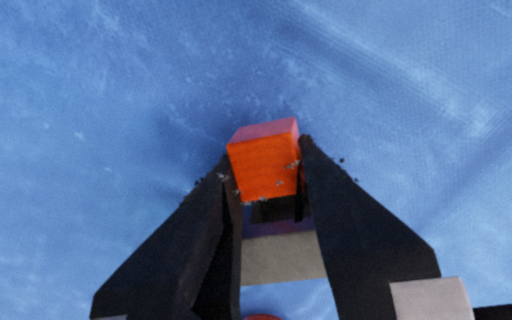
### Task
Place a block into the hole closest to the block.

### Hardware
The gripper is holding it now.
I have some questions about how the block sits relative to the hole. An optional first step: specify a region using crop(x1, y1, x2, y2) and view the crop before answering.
crop(190, 120, 360, 290)
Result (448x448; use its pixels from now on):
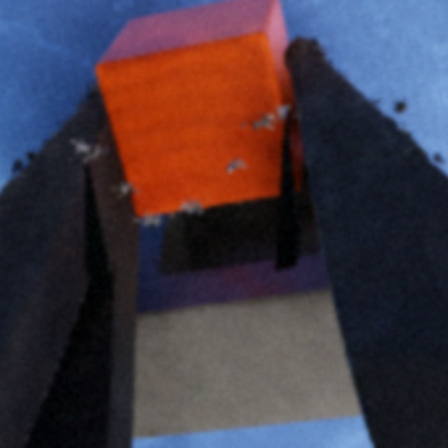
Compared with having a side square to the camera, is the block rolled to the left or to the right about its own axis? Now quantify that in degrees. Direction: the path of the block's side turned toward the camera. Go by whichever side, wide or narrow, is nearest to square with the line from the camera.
12 degrees left
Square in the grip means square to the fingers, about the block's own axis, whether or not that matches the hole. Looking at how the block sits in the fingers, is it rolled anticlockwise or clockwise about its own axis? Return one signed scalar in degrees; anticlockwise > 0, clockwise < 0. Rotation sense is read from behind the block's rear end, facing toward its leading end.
-3
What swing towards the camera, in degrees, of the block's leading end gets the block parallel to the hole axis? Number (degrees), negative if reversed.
-13
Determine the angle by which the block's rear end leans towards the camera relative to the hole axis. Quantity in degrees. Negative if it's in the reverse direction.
-13
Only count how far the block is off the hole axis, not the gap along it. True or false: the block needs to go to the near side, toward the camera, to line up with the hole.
False
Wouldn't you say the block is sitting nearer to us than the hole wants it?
Yes
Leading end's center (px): (226, 172)
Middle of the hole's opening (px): (240, 212)
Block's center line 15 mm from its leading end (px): (204, 84)
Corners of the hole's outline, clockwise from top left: (172, 178), (316, 155), (320, 253), (157, 276)
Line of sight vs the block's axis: 68 degrees
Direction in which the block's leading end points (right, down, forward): [0.24, 0.92, 0.30]
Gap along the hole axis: 13.7 mm
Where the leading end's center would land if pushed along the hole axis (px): (246, 238)
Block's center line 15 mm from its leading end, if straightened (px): (203, 94)
